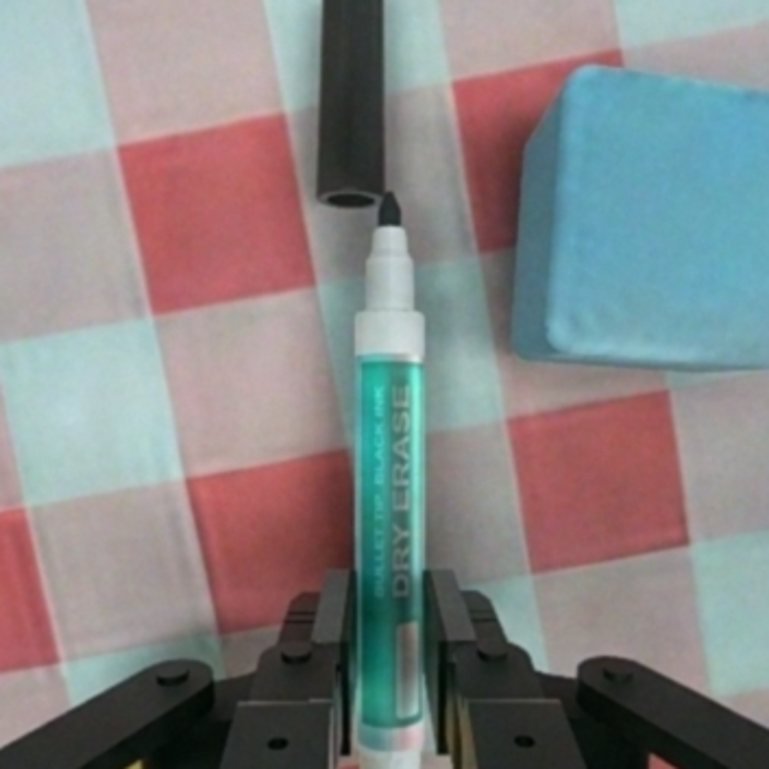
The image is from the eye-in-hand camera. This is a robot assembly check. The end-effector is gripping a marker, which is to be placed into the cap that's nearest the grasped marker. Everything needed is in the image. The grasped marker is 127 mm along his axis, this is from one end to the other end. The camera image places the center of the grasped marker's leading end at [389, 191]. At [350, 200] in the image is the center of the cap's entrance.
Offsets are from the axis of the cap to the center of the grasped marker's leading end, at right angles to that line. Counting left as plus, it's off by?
-8.5 mm

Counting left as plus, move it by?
8.5 mm

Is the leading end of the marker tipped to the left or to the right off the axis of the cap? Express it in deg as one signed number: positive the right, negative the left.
-1

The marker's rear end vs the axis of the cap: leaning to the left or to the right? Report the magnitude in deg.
Right, 1°

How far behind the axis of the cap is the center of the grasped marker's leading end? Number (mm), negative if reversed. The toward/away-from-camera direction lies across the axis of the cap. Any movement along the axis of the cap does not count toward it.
-10.0

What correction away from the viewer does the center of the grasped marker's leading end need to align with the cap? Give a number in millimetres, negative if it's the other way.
+10.0

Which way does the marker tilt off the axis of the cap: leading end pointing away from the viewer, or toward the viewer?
Away

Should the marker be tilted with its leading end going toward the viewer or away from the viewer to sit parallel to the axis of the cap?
Toward
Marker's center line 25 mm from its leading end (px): [389, 308]
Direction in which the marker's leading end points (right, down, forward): [0.00, -1.00, -0.04]
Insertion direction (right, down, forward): [0.02, -0.99, -0.10]
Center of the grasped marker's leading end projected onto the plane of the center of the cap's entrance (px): [389, 188]
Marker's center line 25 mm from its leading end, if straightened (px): [387, 309]
